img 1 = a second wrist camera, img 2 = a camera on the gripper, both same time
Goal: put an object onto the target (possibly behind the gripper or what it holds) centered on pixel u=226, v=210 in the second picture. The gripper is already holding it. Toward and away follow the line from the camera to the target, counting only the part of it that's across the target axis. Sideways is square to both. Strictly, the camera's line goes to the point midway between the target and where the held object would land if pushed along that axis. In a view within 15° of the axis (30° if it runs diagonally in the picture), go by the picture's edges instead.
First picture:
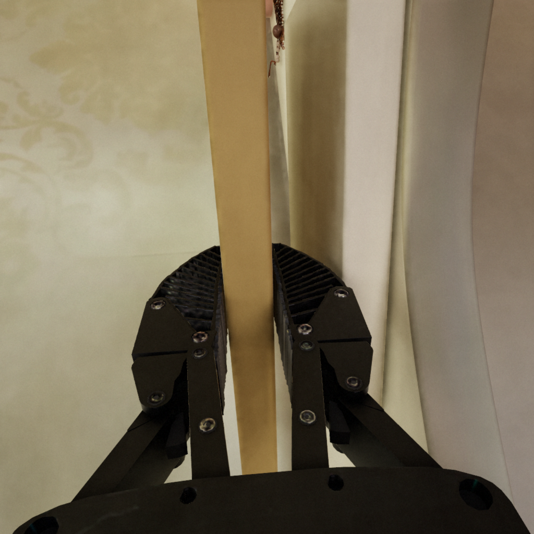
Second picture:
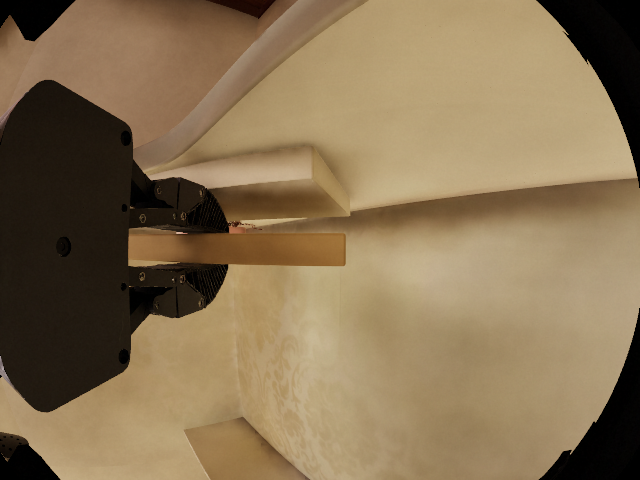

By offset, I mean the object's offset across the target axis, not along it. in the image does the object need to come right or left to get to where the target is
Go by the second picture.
left
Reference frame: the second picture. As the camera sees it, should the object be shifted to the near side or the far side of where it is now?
the far side
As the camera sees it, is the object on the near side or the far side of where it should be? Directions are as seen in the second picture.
the near side
